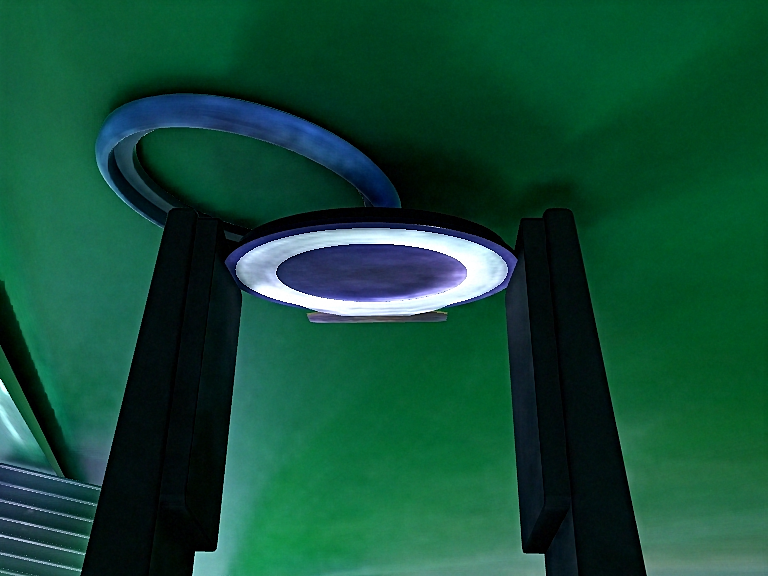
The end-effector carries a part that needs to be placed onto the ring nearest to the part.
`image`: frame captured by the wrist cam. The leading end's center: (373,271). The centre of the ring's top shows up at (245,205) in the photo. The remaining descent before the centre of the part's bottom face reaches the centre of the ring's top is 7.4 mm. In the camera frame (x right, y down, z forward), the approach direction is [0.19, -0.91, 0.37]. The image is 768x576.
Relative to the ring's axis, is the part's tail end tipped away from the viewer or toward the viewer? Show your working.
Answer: If it were straight, the part would be seen about 68° from end-on
It's seen about 72° from end-on
Its tail end leans 72 - 68 = 4° away from the viewer, so its leading end points toward the viewer
Answer: Away

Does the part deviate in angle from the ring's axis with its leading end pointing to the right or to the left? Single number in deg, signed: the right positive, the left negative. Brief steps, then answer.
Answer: Leading end at (373,271)
10 mm back along its center line: (373,333)
If it were straight, that would be at (360,331)
The difference has a component of 13.5 px to the right
At about 6.51 px/mm, that's 13.5 / 6.51 = 2.1 mm
Its tail end leans asin(2.1 / 10) = 12° that way, so its leading end points to the left
Answer: -12

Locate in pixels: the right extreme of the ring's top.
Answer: (393,243)

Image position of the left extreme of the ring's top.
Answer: (93,166)

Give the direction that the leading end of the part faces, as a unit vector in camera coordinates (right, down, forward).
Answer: [0.00, -0.96, 0.29]

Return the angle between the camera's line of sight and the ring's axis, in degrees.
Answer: 65

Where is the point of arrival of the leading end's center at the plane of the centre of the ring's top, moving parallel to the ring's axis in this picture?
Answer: (382,230)
